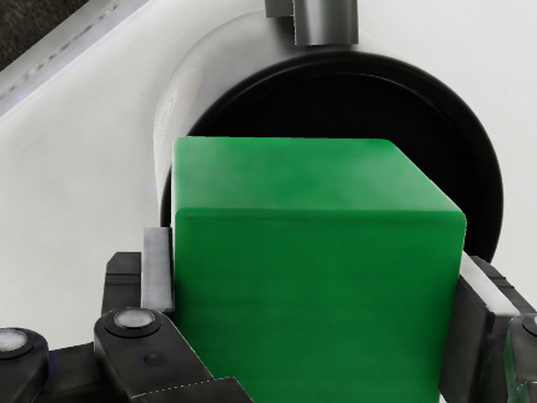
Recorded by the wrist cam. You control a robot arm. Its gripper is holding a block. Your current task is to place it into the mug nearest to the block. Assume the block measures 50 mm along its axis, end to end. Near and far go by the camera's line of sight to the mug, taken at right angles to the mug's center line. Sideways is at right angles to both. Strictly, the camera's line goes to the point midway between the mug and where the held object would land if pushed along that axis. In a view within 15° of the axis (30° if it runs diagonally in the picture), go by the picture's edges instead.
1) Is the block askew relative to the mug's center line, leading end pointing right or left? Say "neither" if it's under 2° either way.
neither
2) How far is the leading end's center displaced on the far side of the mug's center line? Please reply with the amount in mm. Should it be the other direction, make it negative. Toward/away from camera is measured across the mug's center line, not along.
-9
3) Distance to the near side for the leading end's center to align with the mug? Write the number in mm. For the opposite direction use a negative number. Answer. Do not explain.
-9
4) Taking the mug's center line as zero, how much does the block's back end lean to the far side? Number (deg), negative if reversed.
0
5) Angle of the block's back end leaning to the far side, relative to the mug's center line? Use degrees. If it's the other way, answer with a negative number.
0
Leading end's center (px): [275, 236]
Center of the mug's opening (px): [333, 227]
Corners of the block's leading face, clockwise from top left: [172, 134], [391, 137], [369, 330], [168, 327]
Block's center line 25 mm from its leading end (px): [291, 282]
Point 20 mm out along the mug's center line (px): [351, 259]
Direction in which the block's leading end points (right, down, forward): [0.01, -0.34, 0.94]
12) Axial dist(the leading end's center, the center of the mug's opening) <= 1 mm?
No
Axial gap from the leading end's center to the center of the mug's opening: 12 mm
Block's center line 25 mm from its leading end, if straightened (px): [292, 282]
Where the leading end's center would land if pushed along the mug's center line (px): [268, 219]
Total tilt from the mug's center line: 1°
